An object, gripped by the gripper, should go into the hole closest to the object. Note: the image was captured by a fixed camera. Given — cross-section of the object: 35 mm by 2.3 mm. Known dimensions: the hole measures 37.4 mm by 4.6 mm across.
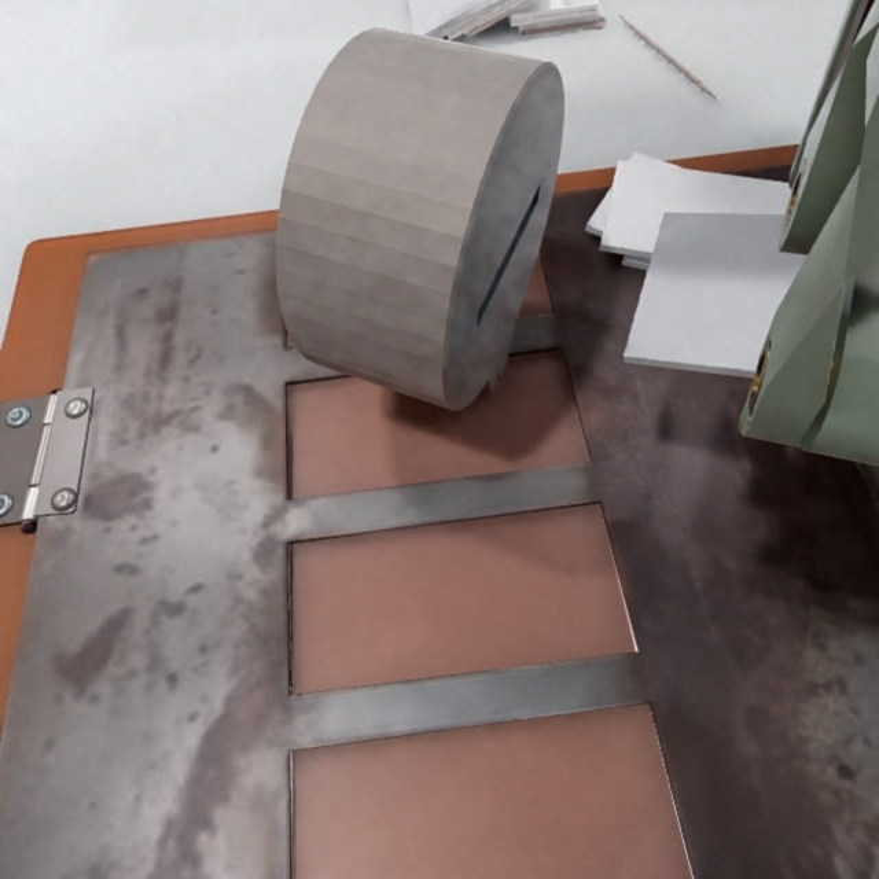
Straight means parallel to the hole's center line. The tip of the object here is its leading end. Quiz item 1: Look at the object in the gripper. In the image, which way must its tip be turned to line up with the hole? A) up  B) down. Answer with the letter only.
A
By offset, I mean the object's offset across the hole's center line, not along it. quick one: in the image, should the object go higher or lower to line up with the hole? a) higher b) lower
b
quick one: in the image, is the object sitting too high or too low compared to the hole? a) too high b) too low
a
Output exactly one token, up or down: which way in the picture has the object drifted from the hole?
up
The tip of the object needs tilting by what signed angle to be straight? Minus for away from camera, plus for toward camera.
+10°
